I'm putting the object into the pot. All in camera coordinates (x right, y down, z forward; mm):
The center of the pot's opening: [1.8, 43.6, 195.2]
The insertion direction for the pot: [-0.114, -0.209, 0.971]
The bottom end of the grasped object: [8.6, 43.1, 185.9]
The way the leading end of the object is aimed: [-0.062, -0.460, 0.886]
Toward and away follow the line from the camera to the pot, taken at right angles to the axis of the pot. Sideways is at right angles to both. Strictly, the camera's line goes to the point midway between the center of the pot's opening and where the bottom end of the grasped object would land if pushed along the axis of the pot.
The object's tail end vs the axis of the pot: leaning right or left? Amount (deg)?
7° left
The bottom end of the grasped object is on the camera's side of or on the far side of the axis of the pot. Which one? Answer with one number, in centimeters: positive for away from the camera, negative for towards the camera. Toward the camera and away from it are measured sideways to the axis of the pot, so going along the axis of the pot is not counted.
-0.06
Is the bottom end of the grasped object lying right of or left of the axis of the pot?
Right
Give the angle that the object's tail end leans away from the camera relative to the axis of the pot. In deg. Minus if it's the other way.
14
